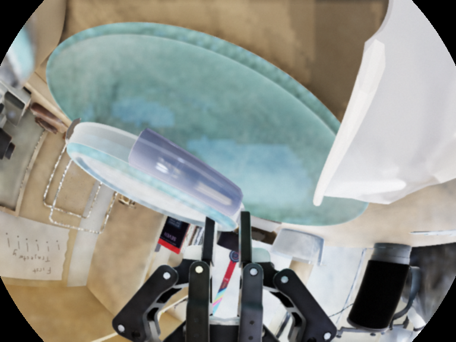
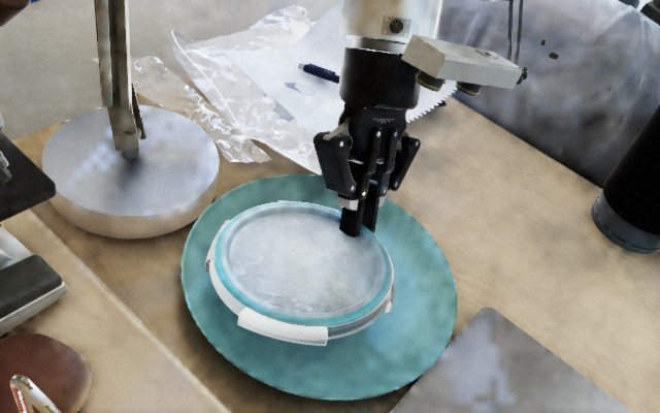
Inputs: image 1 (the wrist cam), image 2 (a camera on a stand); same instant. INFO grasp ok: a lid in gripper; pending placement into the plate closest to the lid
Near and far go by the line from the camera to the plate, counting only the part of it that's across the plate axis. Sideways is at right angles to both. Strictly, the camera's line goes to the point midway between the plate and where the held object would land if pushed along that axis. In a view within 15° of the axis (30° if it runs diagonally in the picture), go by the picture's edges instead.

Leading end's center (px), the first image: (154, 178)
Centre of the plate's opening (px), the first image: (188, 178)
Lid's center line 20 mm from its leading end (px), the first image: (145, 198)
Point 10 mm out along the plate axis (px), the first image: (184, 189)
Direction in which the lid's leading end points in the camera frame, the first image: [0.28, -0.86, 0.42]
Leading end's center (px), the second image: (300, 272)
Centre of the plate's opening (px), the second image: (325, 269)
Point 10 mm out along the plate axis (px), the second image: (327, 263)
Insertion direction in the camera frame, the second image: [-0.20, 0.70, 0.69]
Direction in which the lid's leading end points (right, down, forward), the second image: [-0.17, 0.79, 0.59]
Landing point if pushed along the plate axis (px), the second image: (298, 280)
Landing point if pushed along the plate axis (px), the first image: (159, 166)

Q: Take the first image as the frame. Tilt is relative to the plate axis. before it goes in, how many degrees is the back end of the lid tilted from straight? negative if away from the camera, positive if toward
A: +8°

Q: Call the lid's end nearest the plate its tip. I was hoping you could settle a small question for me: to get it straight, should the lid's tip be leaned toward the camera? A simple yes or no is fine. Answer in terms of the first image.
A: Yes

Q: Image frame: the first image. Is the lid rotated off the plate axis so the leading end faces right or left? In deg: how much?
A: Left, 1°

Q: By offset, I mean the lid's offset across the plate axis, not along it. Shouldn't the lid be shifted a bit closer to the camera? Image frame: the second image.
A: No

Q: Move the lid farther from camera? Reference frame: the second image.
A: Yes

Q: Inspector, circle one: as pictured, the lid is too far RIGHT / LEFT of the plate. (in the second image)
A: Left

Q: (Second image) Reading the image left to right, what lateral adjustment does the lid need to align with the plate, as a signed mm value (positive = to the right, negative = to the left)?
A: +21.5 mm
